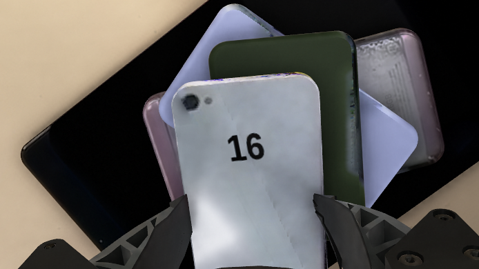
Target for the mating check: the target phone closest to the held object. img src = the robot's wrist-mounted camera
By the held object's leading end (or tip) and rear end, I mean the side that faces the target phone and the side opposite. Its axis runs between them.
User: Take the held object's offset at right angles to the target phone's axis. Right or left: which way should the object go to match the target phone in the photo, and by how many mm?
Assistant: Right, 19.7 mm

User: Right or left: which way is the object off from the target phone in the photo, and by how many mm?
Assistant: Left, 19.7 mm

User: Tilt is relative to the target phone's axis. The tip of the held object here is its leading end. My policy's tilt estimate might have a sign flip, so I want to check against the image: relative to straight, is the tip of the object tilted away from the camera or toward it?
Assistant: The tip is tilted toward the camera.

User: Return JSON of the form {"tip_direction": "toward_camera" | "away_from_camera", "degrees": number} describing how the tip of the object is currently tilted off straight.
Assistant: {"tip_direction": "toward_camera", "degrees": 7}

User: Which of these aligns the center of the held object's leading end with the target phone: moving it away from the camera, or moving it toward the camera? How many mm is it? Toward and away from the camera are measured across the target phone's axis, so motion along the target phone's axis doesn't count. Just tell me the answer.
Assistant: toward, 21.0 mm

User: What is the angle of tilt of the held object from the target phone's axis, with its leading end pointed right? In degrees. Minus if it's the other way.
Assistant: 1

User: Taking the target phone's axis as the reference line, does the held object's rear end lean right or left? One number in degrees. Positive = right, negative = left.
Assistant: -1

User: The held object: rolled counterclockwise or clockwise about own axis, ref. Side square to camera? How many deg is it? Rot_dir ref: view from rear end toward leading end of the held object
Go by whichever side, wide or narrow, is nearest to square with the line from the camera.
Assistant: counterclockwise, 4 degrees
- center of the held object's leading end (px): (255, 201)
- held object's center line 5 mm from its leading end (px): (255, 206)
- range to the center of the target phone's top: 19.4 cm
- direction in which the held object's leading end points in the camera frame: [-0.02, -0.27, 0.96]

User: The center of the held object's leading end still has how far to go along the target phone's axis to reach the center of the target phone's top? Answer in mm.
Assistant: Hard to tell when looking along the axis: probably 0 to 13 mm. A side view would help.
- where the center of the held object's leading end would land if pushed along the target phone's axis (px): (255, 196)
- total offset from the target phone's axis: 28.8 mm
